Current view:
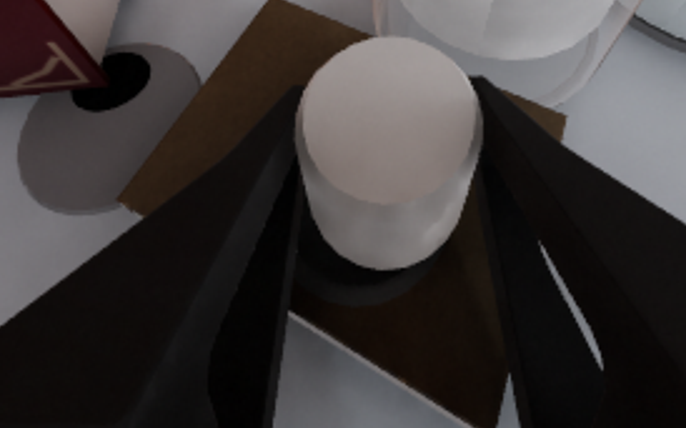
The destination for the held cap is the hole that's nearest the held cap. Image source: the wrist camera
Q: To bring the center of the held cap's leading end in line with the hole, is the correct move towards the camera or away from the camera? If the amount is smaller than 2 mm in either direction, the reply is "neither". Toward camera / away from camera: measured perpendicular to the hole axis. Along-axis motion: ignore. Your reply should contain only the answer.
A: neither
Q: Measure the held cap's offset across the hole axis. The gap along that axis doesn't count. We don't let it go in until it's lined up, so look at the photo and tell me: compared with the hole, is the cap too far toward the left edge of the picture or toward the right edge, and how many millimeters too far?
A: Toward the right edge, 5.6 mm
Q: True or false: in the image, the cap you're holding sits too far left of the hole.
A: False
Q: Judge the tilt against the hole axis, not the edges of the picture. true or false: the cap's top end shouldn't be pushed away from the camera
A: true
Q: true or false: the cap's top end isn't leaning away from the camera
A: false
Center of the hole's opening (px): (362, 187)
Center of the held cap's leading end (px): (386, 174)
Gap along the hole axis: 4.0 mm
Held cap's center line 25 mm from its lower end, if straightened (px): (388, 131)
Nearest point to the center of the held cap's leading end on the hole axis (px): (362, 181)
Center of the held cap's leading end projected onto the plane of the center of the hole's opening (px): (386, 180)
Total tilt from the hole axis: 4°
